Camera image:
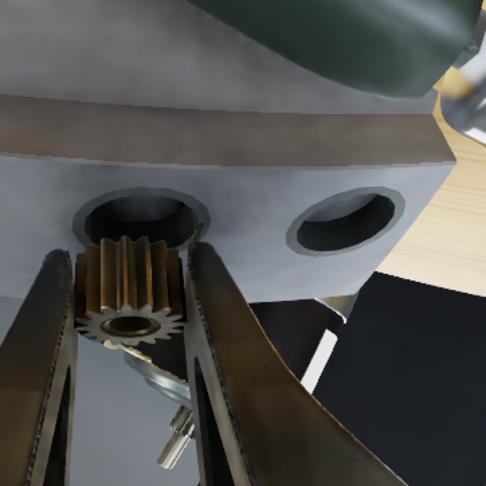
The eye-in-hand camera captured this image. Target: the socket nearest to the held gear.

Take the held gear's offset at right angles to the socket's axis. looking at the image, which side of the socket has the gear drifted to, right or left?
left

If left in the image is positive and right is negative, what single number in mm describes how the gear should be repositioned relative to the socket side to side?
-3 mm

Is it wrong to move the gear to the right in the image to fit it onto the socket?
No

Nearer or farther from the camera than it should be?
farther

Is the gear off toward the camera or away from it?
away

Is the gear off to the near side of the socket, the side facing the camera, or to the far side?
far
